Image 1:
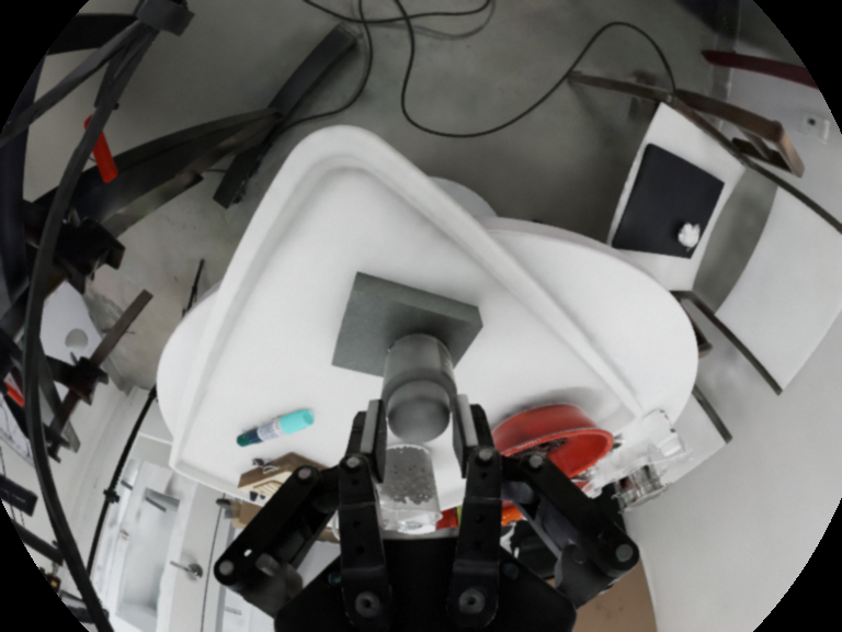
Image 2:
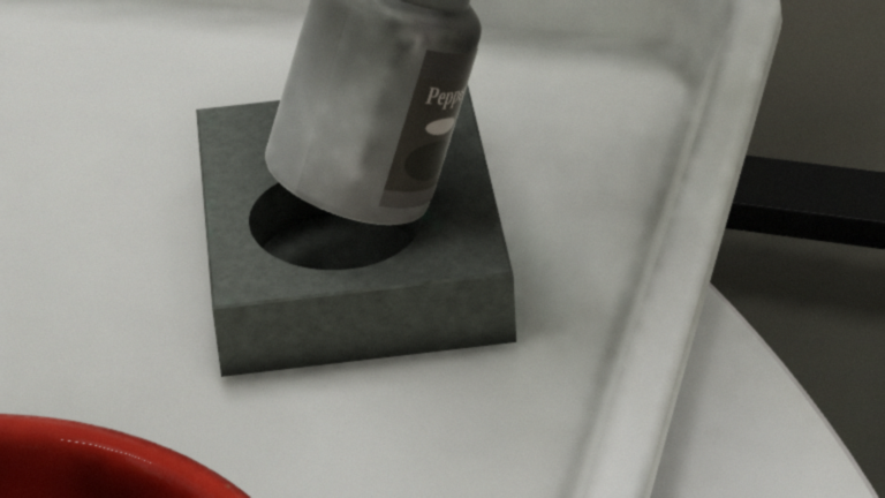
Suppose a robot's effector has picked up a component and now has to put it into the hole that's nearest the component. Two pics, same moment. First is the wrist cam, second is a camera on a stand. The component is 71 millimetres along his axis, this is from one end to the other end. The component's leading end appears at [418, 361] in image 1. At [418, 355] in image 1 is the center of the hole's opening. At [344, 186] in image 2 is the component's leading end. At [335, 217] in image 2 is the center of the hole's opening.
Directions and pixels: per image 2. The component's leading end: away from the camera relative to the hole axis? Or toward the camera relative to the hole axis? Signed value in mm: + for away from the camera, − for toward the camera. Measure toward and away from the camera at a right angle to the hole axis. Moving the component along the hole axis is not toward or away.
2
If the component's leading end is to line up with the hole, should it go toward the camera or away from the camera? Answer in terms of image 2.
Toward
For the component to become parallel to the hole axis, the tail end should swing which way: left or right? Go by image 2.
Left
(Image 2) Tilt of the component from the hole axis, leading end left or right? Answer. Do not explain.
Left
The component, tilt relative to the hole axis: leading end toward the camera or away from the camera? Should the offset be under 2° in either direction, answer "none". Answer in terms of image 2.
Toward
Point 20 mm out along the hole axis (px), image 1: [419, 377]
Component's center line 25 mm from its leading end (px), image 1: [418, 377]
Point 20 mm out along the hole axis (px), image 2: [329, 151]
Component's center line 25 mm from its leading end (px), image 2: [373, 97]
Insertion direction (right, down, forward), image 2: [0.05, 0.80, 0.59]
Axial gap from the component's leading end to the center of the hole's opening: 8 mm
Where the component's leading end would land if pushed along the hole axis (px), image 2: [346, 212]
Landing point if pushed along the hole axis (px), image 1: [417, 352]
